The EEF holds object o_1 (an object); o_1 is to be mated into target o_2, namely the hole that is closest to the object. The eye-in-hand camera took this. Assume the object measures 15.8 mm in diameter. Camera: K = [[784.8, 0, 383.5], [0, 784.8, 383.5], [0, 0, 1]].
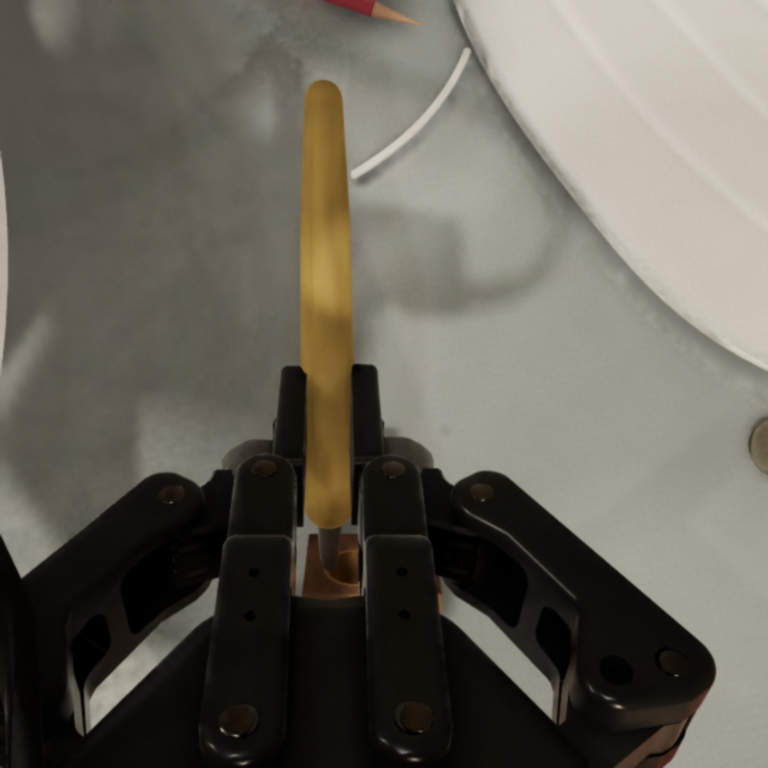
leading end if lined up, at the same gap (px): x=356, y=563
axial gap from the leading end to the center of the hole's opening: 1 mm
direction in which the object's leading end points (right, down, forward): [-0.02, 0.90, 0.43]
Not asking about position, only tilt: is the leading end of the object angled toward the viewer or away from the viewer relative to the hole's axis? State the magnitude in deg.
away, 5.0°
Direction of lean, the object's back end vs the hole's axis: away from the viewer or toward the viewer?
toward
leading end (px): x=330, y=567
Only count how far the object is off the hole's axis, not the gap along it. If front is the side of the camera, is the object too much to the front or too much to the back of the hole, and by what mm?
Too much to the front, 2 mm.
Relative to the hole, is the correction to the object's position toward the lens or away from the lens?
Away from the lens
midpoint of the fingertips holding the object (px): x=329, y=393
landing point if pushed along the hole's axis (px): x=330, y=571
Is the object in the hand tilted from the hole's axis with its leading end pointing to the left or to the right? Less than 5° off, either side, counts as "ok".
ok
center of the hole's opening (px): x=356, y=567
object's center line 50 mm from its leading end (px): x=327, y=414
